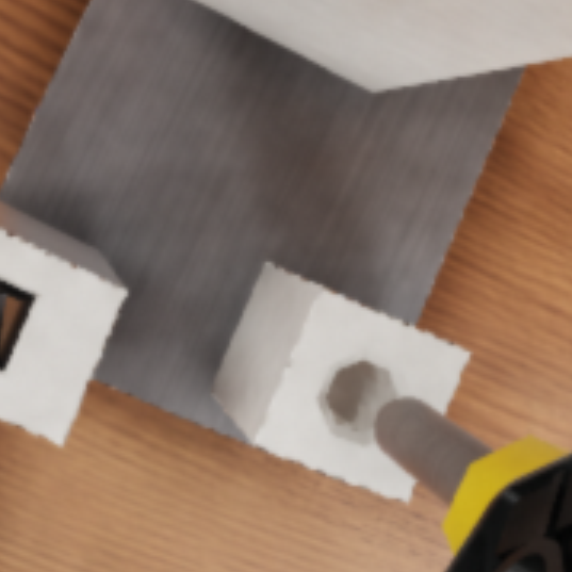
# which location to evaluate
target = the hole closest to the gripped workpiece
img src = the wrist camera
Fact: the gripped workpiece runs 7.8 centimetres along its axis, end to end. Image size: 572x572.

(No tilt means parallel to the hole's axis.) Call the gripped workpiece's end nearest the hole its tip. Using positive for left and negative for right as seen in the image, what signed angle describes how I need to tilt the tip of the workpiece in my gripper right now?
-4°

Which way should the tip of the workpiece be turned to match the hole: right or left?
Right

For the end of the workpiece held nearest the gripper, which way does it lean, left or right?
right

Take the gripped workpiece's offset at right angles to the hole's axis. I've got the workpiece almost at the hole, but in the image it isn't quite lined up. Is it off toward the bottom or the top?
top

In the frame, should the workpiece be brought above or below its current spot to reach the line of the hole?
Below

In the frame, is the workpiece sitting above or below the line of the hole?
Above

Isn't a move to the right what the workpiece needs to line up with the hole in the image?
Yes

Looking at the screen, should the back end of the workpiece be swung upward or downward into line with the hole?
upward

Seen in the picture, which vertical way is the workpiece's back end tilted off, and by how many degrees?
Down, 5°

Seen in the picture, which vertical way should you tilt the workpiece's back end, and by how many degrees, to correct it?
Up, 5°
